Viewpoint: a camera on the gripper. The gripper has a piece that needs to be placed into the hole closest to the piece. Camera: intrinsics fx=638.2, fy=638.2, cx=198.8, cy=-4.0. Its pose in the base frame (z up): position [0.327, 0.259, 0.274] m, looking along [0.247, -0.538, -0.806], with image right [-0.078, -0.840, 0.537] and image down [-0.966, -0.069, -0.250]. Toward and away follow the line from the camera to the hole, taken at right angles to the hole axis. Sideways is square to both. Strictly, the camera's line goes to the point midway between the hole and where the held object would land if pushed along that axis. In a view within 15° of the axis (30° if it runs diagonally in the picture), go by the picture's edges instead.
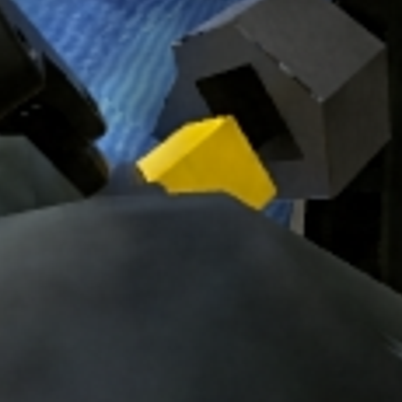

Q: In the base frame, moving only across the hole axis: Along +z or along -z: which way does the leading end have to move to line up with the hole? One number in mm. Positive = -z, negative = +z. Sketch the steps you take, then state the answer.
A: Move down in the image ≈ -5.9 mm, along [-0.82, -0.47, 0.32]
Move farther from the camera ≈ -5.8 mm, along [-0.27, -0.16, -0.95]
z: -5.9 × 0.32 + -5.8 × -0.95 = 3.6 mm
Final answer: -3.6
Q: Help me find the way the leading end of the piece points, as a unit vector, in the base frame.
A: [0.50, -0.86, 0.00]
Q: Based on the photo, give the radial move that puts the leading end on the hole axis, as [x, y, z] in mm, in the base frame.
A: [6.5, 3.7, 3.7]
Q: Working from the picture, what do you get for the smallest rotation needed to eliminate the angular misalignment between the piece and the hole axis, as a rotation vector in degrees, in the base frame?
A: [0, 0, 0]
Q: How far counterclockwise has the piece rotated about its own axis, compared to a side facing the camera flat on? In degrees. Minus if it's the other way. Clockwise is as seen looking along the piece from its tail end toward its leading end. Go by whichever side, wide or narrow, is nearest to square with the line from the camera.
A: -17
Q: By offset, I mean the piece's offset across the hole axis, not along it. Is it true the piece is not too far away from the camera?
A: No
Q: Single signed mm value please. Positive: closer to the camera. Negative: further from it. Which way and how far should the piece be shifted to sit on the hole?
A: 5.8
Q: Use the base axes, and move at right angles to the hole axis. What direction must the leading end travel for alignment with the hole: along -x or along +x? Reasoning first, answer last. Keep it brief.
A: Move down in the image ≈ -5.9 mm, along [-0.82, -0.47, 0.32]
Move farther from the camera ≈ -5.8 mm, along [-0.27, -0.16, -0.95]
x: -5.9 × -0.82 + -5.8 × -0.27 = 6.4 mm
Final answer: +x
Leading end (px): (230, 156)
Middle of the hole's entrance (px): (246, 117)
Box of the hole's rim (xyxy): [193, 62, 306, 165]
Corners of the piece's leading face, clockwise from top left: (185, 124), (232, 113), (279, 192), (228, 195)
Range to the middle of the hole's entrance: 20.1 cm
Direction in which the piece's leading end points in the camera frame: [0.69, -0.43, 0.59]
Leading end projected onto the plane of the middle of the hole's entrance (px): (250, 139)
